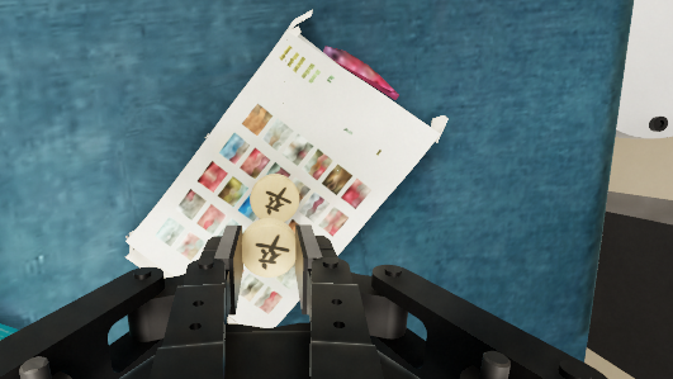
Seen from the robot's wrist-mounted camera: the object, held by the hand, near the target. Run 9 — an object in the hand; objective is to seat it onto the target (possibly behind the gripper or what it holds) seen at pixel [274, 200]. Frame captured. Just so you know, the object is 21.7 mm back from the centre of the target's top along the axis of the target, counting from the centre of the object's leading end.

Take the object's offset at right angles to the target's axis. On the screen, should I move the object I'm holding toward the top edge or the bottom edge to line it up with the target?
top
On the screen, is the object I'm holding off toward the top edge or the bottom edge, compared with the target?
bottom
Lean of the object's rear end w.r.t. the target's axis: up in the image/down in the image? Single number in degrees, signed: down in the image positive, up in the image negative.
5
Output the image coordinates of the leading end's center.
(268, 243)
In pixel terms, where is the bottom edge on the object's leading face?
(269, 269)
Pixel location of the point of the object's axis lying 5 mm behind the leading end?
(268, 247)
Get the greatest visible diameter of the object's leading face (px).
55
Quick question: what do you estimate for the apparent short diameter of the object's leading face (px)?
52
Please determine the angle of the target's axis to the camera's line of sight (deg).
9
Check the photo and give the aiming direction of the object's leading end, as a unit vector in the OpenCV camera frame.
[-0.02, -0.25, 0.97]
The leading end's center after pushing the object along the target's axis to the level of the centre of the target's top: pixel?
(269, 232)
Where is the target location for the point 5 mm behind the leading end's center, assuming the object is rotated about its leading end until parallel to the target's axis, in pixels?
(268, 246)
